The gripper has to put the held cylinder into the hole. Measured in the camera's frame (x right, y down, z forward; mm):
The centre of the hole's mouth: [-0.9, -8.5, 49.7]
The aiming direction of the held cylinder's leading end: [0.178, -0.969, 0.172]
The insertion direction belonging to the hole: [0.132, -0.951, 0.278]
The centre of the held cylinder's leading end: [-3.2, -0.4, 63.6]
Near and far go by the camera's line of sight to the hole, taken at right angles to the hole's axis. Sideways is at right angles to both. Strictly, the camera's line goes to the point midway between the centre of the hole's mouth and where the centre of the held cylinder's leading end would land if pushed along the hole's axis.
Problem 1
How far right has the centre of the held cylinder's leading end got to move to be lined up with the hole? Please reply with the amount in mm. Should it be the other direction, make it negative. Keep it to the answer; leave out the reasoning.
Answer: 0
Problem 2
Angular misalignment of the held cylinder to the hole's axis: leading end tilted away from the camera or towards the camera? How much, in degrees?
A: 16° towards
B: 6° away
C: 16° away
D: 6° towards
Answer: D
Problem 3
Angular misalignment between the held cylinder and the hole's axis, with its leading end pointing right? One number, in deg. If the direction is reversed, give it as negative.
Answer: 2
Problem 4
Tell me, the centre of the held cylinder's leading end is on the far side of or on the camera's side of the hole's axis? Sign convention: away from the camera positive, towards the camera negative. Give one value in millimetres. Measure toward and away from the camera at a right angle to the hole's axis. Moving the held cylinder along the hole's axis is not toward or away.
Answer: 16
